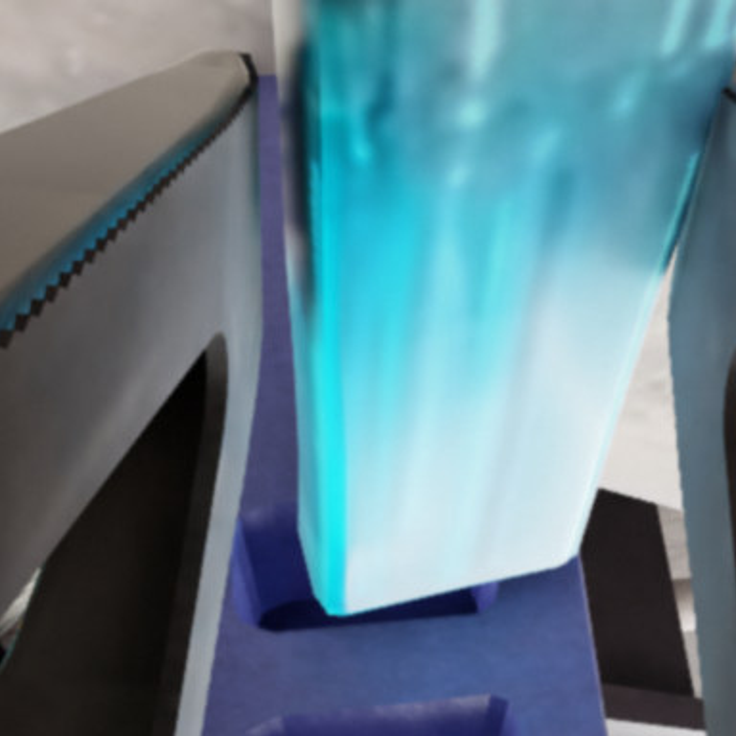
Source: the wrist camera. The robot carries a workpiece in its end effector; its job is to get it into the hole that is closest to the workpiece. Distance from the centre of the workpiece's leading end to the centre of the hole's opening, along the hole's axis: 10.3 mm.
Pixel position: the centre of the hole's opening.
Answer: (365, 557)
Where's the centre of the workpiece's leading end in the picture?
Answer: (439, 546)
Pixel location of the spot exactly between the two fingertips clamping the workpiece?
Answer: (479, 148)
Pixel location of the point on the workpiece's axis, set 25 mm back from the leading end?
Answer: (451, 380)
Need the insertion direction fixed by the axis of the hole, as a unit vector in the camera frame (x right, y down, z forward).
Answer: [-0.07, 0.46, 0.89]
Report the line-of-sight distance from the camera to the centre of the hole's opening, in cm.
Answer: 13.1 cm
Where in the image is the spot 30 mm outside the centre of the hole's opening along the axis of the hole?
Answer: (358, 407)
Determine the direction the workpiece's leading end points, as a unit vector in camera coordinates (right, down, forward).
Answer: [-0.08, 0.55, 0.83]
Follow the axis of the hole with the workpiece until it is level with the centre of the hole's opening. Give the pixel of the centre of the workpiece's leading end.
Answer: (436, 588)
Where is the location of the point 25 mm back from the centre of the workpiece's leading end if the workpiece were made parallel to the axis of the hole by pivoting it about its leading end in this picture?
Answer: (449, 411)
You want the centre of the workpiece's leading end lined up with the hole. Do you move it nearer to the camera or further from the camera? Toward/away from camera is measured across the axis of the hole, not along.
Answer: Further
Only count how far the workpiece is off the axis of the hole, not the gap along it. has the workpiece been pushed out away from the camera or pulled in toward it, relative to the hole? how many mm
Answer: pulled in toward the camera, 3.2 mm
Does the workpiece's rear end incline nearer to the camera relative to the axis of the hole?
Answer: No
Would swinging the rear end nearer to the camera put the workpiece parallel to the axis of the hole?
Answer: Yes
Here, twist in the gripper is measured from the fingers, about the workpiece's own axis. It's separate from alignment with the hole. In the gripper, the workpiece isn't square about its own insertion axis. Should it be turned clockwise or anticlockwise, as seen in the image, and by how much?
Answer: clockwise, 18°
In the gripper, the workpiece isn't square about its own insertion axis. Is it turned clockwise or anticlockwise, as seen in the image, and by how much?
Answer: anticlockwise, 18°
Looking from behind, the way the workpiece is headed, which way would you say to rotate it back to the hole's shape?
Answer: Clockwise.
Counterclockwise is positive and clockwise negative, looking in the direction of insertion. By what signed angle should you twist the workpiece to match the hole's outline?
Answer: -10°
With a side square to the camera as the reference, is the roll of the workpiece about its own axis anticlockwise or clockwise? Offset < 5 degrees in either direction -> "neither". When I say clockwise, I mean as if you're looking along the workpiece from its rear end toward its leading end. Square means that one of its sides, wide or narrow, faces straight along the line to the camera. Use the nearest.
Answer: Anticlockwise
